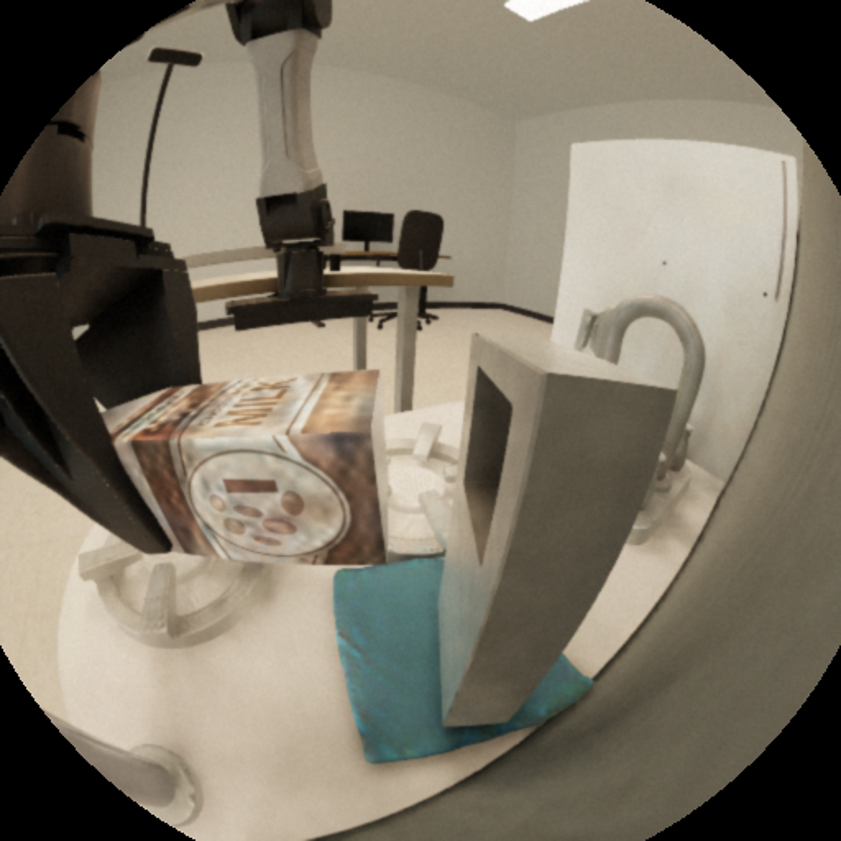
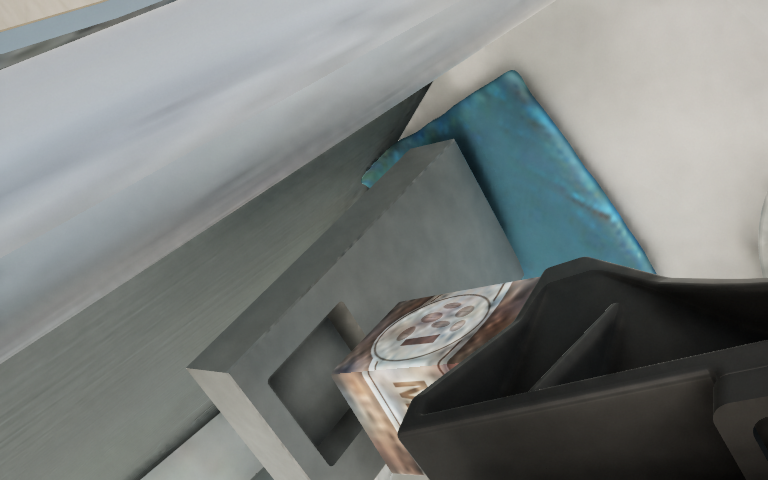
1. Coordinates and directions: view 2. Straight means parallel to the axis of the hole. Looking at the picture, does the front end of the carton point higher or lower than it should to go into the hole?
lower

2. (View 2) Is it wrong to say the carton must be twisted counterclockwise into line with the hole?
No

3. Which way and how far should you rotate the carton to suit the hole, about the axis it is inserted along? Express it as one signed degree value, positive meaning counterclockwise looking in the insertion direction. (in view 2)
+5.7°

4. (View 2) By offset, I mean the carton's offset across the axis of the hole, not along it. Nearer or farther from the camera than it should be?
farther

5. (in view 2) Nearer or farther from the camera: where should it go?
nearer

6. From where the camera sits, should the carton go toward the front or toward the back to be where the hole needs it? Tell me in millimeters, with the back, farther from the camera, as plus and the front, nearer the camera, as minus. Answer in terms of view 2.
-5 mm

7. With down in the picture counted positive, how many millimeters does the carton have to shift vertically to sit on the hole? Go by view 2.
1 mm

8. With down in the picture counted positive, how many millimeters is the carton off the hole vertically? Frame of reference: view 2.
-1 mm

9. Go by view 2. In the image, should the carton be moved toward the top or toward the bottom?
Bottom
